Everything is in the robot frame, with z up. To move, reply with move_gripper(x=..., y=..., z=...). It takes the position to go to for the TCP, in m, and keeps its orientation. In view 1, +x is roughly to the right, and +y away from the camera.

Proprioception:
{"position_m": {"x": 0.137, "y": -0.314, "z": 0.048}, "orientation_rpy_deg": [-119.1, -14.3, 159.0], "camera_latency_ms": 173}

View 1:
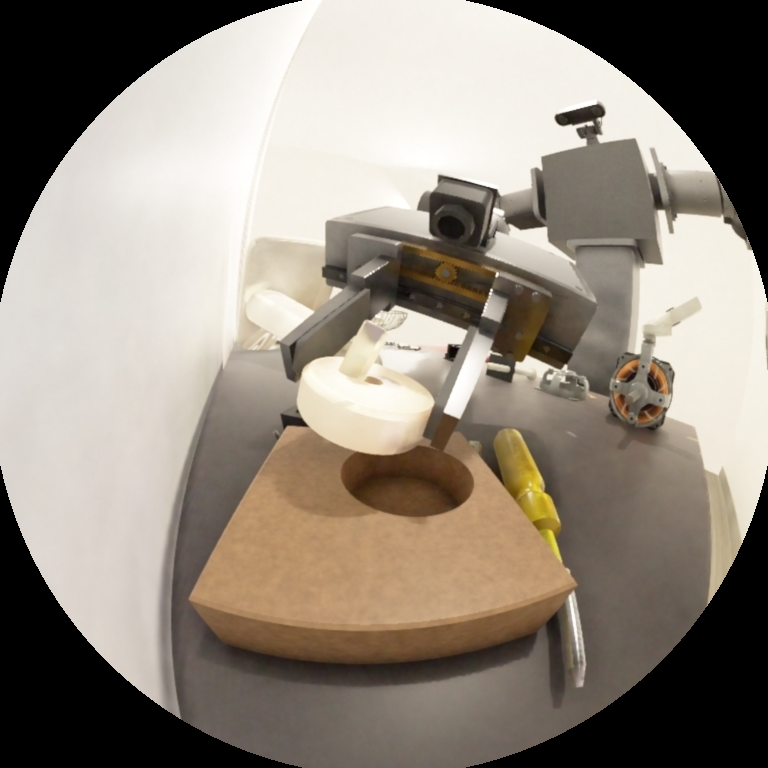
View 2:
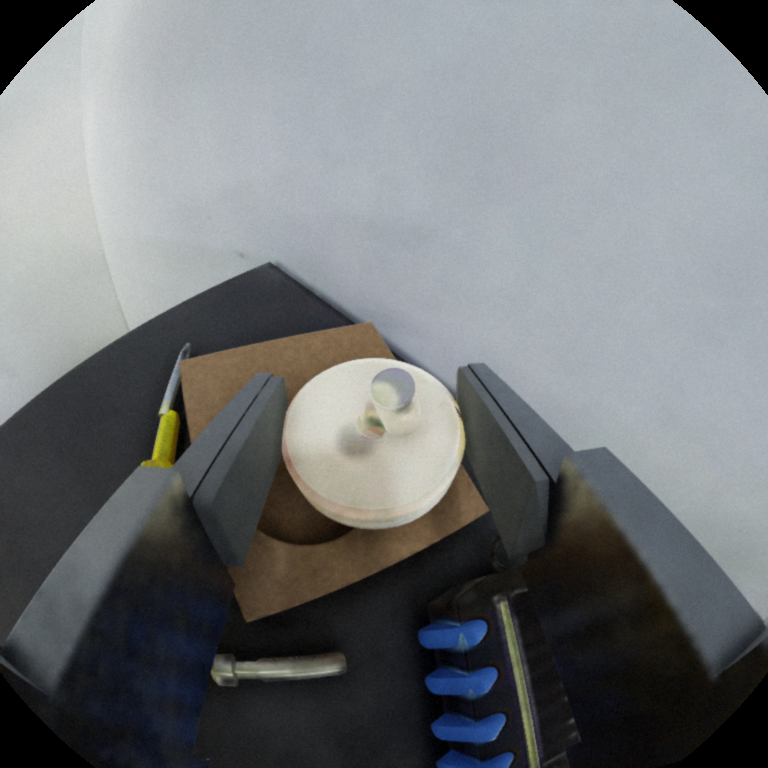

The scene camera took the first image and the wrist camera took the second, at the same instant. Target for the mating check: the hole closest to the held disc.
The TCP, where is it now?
{"x": 0.137, "y": -0.314, "z": 0.048}
